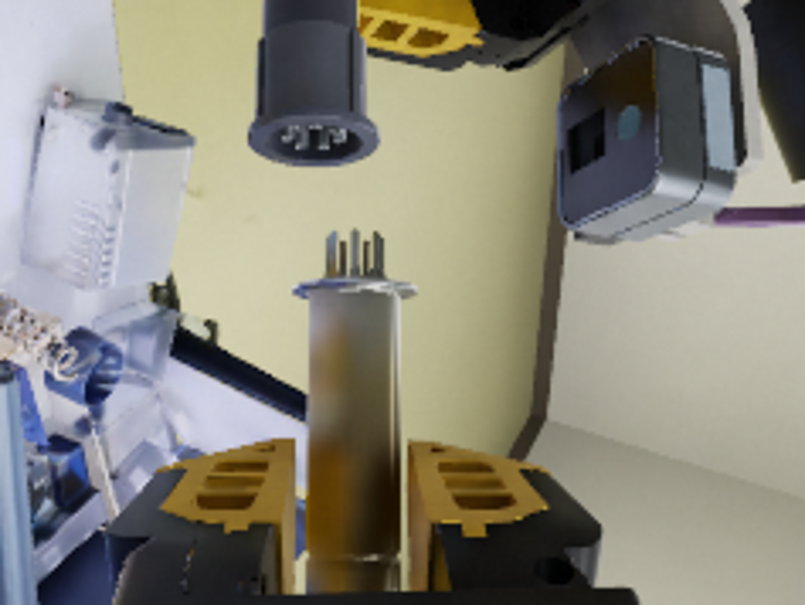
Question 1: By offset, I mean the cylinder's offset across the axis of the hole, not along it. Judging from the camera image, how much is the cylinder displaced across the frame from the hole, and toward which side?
9 mm toward the right
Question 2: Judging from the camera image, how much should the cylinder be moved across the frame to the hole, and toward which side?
9 mm toward the left
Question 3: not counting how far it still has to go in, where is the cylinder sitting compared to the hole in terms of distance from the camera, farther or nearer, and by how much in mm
farther, 10 mm
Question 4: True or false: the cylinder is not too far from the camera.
False
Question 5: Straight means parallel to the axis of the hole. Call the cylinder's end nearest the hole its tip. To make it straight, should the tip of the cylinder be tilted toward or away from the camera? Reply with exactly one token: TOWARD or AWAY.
AWAY
